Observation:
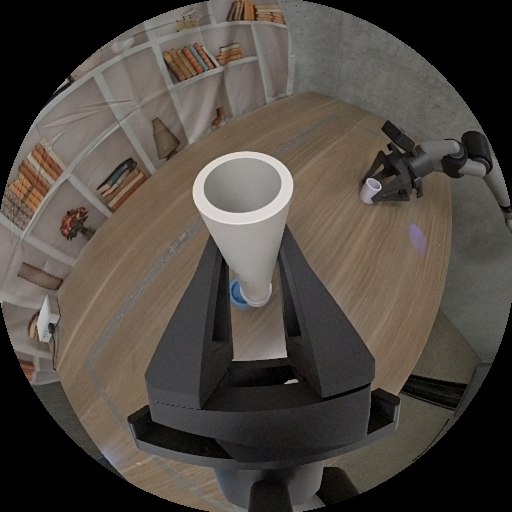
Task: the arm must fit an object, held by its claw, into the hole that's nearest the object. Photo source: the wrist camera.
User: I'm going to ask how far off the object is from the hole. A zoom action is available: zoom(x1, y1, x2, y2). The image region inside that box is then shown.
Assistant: zoom(210, 230, 310, 330)
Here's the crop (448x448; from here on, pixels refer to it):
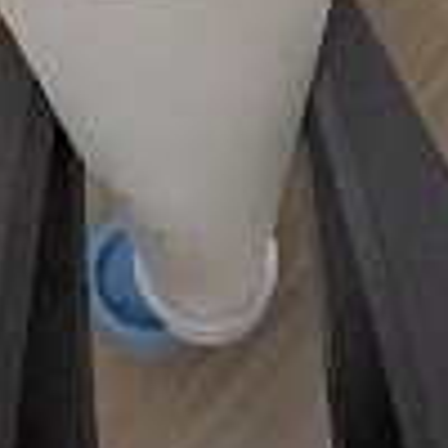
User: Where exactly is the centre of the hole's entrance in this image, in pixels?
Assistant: [152, 271]
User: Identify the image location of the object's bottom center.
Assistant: [209, 286]
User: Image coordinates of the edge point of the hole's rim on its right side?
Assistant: [211, 270]
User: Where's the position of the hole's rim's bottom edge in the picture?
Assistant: [151, 330]
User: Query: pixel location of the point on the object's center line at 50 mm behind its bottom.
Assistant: [204, 253]
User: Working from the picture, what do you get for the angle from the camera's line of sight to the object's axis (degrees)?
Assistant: 8°
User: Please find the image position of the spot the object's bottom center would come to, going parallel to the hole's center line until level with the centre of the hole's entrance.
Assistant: [210, 288]
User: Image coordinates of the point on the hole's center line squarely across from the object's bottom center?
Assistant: [150, 269]
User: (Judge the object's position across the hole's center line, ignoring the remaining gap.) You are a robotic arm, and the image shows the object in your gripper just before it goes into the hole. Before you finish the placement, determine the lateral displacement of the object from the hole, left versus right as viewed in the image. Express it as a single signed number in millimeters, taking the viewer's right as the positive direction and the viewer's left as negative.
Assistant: +17 mm
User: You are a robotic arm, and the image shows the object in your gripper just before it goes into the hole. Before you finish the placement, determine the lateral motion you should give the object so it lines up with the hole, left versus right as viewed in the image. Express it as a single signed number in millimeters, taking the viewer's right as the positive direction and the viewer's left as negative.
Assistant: -17 mm
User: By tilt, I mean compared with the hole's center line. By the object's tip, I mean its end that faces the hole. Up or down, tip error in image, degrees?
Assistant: Up 2°
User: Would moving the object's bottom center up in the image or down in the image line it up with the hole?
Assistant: Up
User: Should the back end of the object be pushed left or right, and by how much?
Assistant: Left, 4°
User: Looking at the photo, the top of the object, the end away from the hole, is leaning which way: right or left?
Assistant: right
